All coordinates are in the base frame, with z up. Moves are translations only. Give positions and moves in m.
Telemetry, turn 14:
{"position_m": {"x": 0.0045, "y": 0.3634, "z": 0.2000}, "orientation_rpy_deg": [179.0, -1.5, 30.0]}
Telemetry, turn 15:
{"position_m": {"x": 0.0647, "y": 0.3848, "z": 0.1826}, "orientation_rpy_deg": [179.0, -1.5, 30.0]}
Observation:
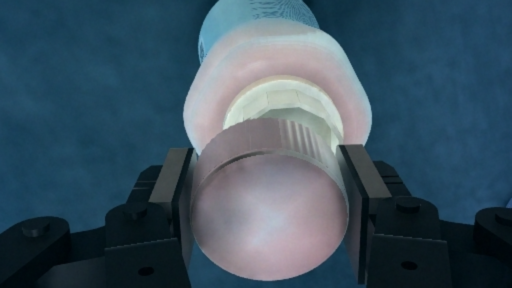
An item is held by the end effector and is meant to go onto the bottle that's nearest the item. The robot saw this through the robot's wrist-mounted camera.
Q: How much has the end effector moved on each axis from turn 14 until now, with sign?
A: {"x": 0.0602, "y": 0.0214, "z": -0.0174}
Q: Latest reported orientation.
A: [179.0, -1.5, 30.0]
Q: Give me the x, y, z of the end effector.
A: {"x": 0.0647, "y": 0.3848, "z": 0.1826}
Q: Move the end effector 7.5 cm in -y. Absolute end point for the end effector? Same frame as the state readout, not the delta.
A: {"x": 0.0647, "y": 0.3098, "z": 0.1826}
